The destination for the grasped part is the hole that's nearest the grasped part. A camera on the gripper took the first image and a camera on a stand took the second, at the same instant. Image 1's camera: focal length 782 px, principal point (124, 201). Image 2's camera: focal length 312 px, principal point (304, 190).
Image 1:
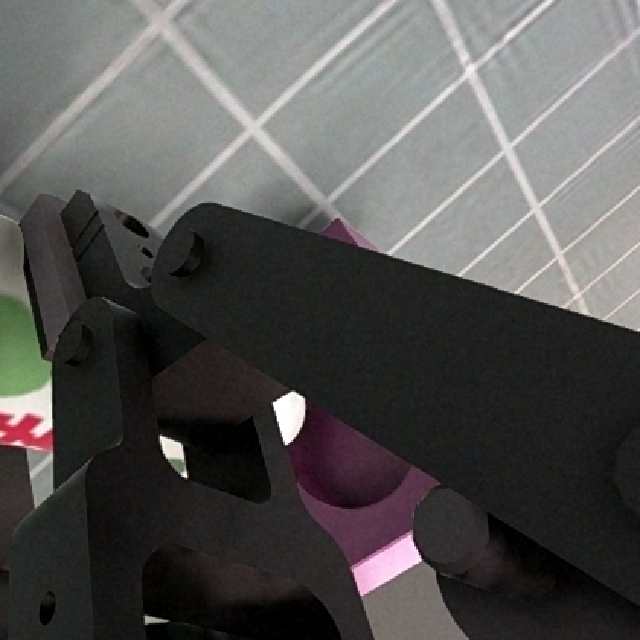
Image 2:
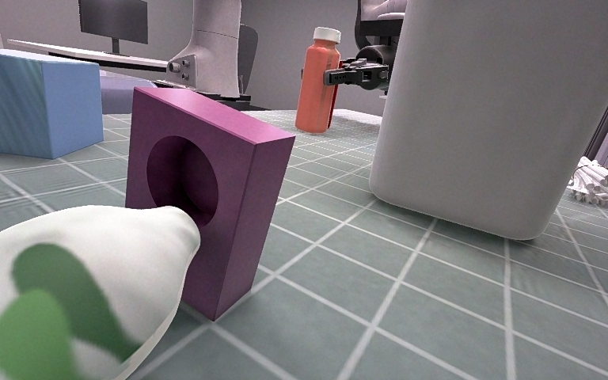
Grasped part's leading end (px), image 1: (275, 409)
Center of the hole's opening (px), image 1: (345, 431)
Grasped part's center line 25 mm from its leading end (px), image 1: (198, 387)
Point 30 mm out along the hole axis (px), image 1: (276, 404)
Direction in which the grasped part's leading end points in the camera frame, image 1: [0.74, 0.33, 0.58]
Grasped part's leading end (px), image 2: (178, 230)
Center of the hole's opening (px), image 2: (180, 184)
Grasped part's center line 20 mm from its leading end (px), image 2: (123, 268)
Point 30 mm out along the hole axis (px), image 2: (83, 212)
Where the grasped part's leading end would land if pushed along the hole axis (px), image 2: (197, 222)
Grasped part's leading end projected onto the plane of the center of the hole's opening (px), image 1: (292, 416)
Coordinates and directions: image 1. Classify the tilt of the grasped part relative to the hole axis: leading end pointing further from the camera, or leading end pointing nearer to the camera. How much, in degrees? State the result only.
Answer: 8° nearer
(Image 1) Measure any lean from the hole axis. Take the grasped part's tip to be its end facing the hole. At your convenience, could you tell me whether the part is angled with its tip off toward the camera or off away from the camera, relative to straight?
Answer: Toward
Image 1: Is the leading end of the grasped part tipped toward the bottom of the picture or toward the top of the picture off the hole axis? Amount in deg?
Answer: 3° up
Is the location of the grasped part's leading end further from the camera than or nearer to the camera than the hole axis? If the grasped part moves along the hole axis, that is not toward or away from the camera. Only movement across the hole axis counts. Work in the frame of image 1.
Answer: Further
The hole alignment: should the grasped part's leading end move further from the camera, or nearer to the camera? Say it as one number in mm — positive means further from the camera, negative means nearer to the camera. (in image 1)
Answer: -13
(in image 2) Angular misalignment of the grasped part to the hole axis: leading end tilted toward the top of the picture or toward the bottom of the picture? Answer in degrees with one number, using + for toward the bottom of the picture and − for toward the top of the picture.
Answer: -8
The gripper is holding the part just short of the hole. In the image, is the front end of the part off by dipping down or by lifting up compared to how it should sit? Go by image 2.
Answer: up
